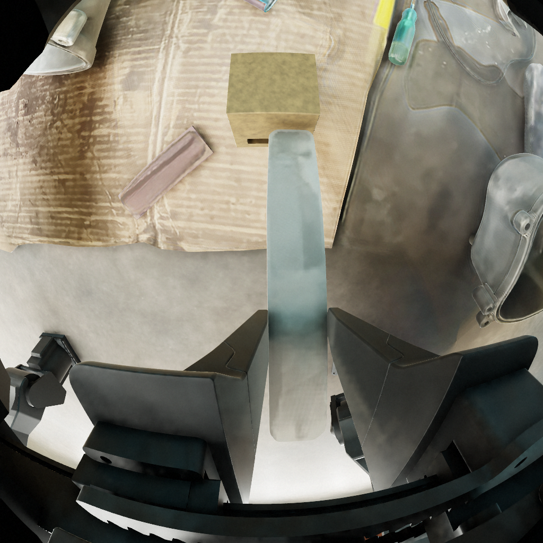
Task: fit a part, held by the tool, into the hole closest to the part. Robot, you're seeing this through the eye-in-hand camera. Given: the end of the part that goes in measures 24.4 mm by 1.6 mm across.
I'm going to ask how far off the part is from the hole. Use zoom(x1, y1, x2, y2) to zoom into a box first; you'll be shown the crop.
zoom(190, 80, 410, 300)
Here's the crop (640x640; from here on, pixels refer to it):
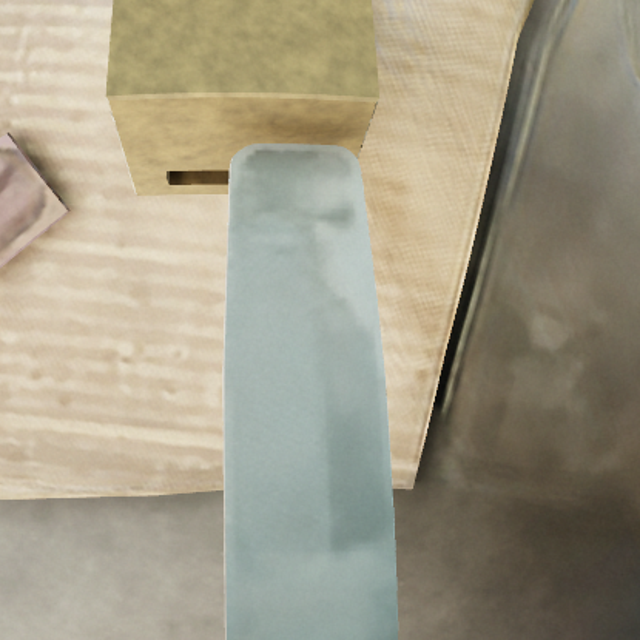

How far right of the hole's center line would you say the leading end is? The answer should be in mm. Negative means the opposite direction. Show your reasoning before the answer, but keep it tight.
Leading end at (296, 145), hole at (239, 177)
Gap along the axis ≈ 2.8 mm
Pushed straight in, it lands at (295, 132)
Its miss has a component of 56.3 px right
Scale that way ≈ 5.24 px/mm
Offset = 56.3 / 5.24 = 10.7 mm
Final answer: 10.7

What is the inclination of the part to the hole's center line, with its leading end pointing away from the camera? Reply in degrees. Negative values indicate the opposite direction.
11

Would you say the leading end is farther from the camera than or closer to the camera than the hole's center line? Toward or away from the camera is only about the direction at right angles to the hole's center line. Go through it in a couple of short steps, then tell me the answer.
Leading end at (296, 145), hole at (239, 177)
Gap along the axis ≈ 2.8 mm
Pushed straight in, it lands at (295, 132)
Its miss has a component of 44.9 px closer to the camera
Scale that way ≈ 2.26 px/mm
Offset = 44.9 / 2.26 = 19.9 mm
Final answer: closer

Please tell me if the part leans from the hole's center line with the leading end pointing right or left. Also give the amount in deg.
left, 1 deg
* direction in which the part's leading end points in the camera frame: [-0.01, -0.99, 0.14]
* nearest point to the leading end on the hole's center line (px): (239, 189)
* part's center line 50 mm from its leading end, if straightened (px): (300, 417)
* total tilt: 11 deg
